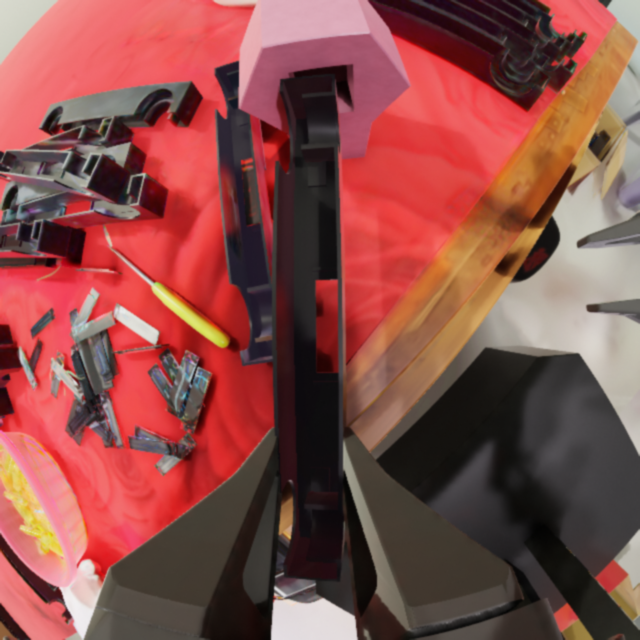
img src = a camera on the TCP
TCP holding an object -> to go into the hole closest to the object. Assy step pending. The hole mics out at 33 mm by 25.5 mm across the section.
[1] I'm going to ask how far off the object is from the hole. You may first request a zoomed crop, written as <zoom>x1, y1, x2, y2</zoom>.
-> <zoom>130, 0, 510, 380</zoom>
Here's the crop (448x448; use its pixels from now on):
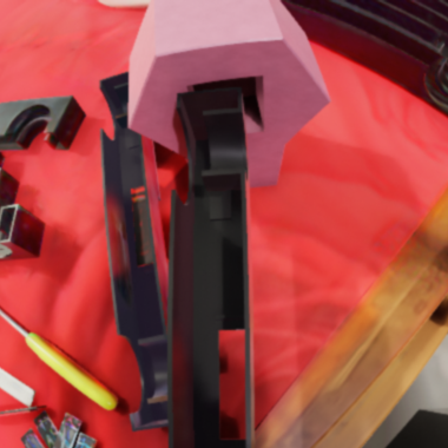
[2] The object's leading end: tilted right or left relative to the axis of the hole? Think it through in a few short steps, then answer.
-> Leading end at (215, 115)
50 mm back along its center line: (215, 234)
If it were straight, that would be at (231, 234)
The difference has a component of 15.7 px left
At about 3.22 px/mm, that's 15.7 / 3.22 = 4.9 mm
Its back end leans asin(4.9 / 50) = 6° that way, so its leading end points right
So: right
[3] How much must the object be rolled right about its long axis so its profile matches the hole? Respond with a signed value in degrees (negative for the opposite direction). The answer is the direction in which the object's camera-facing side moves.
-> 1
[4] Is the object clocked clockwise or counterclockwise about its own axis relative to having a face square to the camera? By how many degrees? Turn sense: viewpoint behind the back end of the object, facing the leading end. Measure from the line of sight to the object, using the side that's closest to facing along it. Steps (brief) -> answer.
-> Across its leading end, its midline runs from (185, 118) to (244, 113)
Square to the camera, that would run from (185, 116) to (244, 116)
So it's rolled about 8° counterclockwise
So: counterclockwise, 8°
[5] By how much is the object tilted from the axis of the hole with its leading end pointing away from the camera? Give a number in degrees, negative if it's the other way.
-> 1
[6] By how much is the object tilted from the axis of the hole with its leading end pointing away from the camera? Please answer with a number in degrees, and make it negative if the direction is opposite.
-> 1
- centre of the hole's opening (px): (229, 109)
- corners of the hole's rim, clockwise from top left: (186, 85), (263, 75), (264, 131), (201, 139)
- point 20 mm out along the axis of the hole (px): (235, 150)
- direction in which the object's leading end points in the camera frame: [-0.01, -1.00, 0.03]
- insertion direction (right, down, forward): [-0.11, -0.99, 0.02]
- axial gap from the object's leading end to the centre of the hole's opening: 2.7 mm
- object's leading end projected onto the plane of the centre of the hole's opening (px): (214, 110)
